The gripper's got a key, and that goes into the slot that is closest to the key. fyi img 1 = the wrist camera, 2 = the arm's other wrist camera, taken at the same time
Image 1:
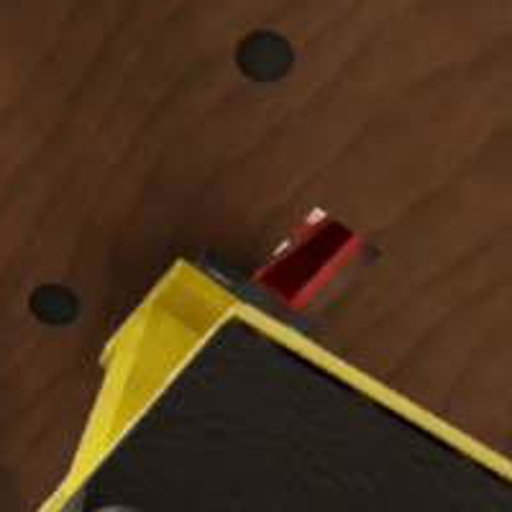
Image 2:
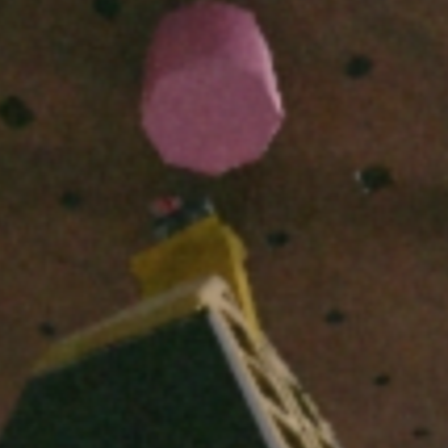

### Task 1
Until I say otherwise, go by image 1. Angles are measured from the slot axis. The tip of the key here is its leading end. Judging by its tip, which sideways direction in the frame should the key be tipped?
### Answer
Left
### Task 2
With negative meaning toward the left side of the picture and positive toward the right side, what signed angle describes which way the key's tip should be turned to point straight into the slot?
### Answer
-5.2°
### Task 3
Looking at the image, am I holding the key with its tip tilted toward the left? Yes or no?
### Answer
No
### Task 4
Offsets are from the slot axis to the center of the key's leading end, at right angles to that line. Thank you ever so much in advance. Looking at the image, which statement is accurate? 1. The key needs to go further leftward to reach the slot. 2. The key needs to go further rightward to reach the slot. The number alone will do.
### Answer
2
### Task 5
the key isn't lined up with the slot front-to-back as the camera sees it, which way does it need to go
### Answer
forward, toward the camera
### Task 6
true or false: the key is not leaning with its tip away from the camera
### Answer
false
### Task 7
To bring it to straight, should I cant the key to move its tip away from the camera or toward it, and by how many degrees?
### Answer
Tip toward the camera, 5.9°
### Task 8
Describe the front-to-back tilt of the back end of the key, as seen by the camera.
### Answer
Leaning toward the camera
